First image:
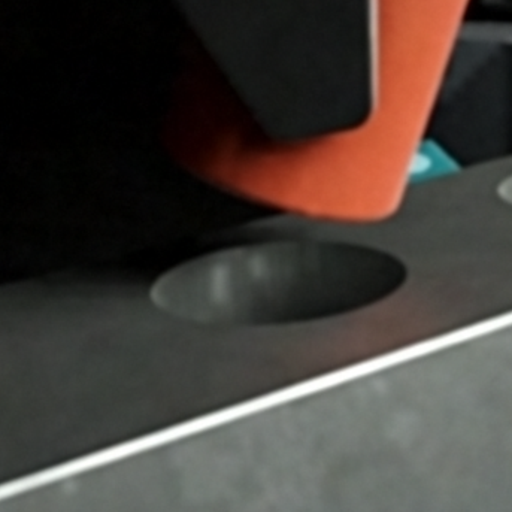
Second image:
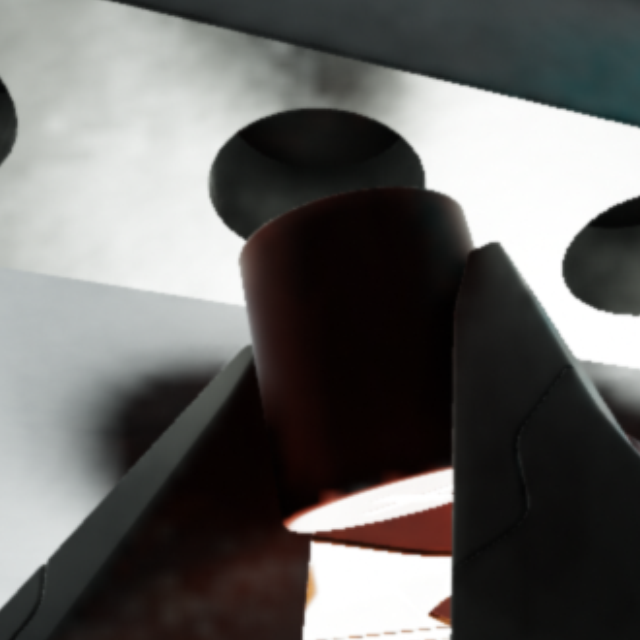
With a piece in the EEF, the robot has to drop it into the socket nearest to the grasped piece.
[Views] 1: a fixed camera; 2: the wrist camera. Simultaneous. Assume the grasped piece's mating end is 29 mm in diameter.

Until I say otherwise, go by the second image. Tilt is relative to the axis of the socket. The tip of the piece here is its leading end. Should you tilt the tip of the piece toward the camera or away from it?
away

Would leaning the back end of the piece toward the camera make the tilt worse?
No

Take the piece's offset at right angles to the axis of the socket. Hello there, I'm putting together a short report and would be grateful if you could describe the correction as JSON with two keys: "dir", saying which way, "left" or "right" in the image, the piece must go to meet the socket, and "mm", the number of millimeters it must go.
{"dir": "left", "mm": 4.6}

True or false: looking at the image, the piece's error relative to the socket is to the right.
True

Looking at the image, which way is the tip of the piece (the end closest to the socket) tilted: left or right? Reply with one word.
left

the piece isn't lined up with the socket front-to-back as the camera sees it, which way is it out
forward, toward the camera

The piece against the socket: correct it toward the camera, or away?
away
